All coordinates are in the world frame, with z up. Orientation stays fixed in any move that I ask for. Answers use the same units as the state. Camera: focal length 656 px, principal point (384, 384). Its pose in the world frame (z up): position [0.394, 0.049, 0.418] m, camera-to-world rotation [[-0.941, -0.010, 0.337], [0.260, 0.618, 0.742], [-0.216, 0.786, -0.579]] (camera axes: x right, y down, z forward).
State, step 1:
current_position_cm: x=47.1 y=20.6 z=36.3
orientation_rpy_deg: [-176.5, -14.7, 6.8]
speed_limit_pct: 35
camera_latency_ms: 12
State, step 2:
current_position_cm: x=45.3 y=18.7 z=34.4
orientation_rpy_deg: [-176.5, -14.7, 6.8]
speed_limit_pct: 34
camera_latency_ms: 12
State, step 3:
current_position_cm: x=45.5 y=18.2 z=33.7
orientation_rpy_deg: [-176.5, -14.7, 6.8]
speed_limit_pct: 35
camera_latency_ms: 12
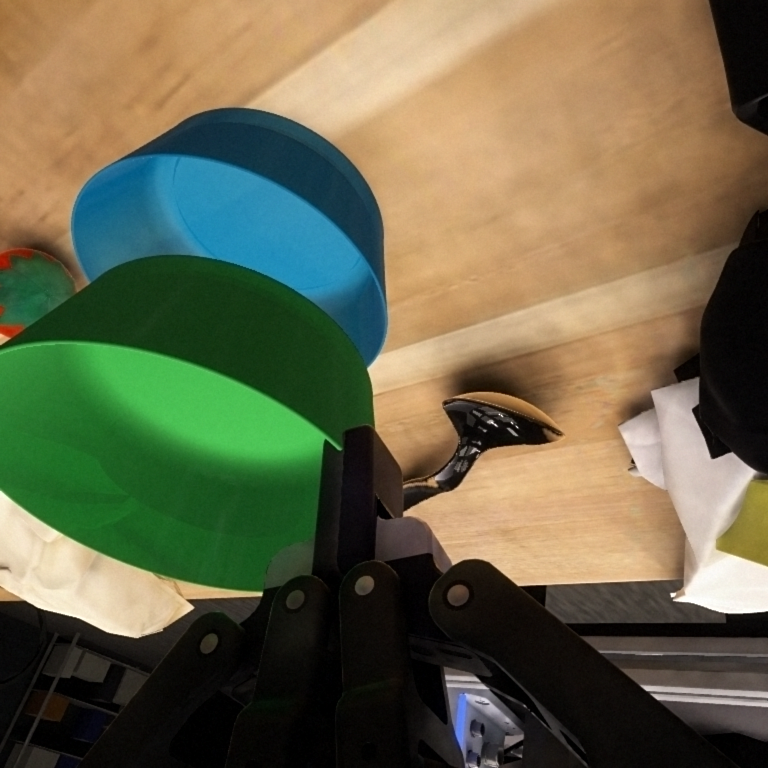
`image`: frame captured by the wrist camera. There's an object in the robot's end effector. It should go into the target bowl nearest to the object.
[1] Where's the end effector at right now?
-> x=45.5 y=18.2 z=33.7
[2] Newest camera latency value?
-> 12 ms
